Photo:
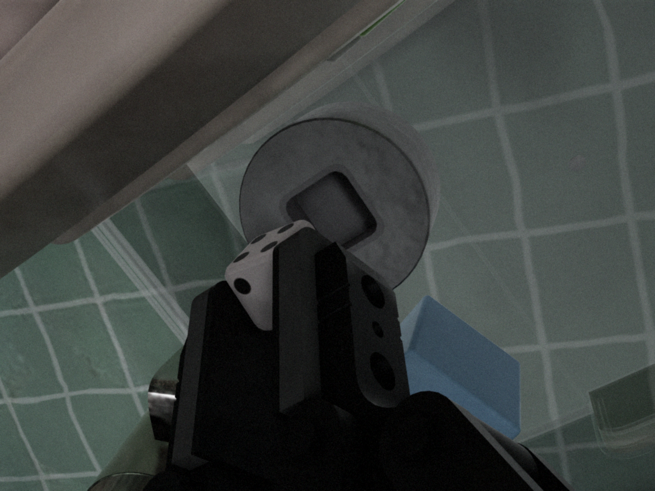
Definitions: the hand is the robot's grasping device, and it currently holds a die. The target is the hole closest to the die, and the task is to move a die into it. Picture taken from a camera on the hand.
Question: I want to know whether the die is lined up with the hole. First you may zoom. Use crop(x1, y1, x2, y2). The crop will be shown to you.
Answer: crop(200, 100, 440, 340)
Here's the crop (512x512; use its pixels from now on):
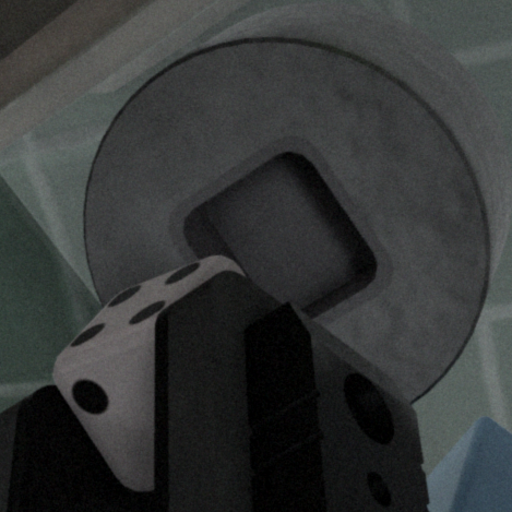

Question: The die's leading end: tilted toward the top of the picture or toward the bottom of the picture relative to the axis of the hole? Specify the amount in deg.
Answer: Up, 10.2°

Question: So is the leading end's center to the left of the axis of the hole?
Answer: No

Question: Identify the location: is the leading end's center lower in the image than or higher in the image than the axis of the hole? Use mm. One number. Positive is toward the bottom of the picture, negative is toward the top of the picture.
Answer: -2

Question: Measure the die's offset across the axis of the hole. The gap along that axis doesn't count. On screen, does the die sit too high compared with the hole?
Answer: Yes

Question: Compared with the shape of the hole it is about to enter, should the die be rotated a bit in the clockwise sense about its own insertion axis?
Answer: No

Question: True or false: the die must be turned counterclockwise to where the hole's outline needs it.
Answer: True

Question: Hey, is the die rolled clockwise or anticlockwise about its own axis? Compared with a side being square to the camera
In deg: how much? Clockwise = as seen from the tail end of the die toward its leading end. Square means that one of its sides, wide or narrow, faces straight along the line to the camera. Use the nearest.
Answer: Clockwise, 25.0°

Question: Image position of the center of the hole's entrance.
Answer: [278, 248]

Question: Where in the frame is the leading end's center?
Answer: [213, 331]

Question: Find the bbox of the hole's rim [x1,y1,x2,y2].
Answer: [172, 141, 387, 349]

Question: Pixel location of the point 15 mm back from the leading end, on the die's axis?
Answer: [145, 414]

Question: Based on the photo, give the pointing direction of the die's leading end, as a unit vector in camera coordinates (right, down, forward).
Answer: [0.38, -0.49, 0.79]

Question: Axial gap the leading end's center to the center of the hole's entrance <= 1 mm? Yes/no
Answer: No

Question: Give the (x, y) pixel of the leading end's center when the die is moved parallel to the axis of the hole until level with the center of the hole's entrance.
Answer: [288, 236]

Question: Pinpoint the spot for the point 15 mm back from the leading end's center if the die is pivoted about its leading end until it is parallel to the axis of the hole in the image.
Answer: [165, 391]
